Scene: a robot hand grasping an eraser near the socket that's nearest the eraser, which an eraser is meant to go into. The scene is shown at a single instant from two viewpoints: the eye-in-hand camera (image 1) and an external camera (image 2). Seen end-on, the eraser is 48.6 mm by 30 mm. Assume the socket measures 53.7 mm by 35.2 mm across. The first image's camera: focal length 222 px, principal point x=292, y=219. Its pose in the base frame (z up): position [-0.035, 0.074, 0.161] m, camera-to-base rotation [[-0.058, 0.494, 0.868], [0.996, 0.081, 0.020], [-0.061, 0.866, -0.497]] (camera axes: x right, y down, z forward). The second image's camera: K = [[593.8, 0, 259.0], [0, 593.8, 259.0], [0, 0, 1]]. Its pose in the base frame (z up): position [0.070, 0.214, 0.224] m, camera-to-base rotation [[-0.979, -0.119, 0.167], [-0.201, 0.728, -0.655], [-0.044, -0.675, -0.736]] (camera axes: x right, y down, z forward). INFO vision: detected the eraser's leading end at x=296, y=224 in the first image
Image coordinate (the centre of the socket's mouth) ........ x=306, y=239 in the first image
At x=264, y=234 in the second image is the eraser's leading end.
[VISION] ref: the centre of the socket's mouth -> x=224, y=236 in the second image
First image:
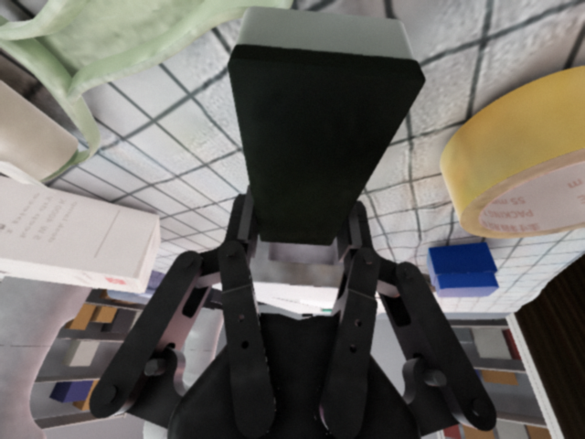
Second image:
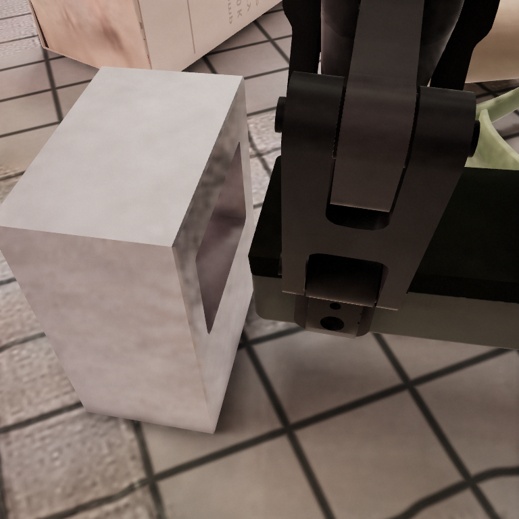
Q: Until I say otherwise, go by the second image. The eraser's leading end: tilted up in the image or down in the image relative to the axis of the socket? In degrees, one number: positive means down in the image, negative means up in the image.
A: 1

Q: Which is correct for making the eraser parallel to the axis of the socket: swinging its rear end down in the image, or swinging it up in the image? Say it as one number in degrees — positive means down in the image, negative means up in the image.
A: 1

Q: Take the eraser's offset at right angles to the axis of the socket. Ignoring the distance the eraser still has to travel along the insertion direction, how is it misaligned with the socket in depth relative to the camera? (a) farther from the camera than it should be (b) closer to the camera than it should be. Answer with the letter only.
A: a

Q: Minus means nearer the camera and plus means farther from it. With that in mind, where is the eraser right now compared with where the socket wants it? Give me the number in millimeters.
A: +10.1 mm

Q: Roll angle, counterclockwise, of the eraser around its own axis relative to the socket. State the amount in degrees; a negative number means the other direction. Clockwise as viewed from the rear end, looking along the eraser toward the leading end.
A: 1

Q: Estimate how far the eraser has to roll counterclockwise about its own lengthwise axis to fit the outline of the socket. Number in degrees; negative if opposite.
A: -1

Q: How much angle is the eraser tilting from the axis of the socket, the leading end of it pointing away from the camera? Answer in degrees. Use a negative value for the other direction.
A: 1

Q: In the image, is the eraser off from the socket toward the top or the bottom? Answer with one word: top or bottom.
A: top

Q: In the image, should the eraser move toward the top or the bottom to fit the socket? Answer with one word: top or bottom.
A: bottom

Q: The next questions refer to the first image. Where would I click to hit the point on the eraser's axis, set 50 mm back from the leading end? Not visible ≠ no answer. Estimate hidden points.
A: x=303, y=180

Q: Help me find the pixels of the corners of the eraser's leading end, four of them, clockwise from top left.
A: x=265, y=204, x=328, y=209, x=330, y=246, x=260, y=242

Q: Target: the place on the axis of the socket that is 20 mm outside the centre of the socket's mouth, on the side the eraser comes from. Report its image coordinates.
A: x=309, y=227

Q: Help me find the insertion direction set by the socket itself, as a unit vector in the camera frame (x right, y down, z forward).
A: [-0.06, 0.49, 0.87]

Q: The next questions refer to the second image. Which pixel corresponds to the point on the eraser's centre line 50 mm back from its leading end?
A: x=422, y=248

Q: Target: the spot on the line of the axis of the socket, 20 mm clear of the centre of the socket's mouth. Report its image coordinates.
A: x=287, y=243

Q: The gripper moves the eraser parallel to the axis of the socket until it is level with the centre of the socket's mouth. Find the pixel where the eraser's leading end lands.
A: x=232, y=230

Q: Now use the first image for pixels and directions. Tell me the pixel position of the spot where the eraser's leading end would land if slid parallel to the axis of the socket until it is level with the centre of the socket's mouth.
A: x=295, y=231

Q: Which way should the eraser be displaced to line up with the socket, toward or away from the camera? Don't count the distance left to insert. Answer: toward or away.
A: toward

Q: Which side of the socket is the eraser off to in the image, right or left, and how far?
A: Left, 9.3 mm

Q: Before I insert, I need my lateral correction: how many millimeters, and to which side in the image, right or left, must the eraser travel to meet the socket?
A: 9.3 mm, right
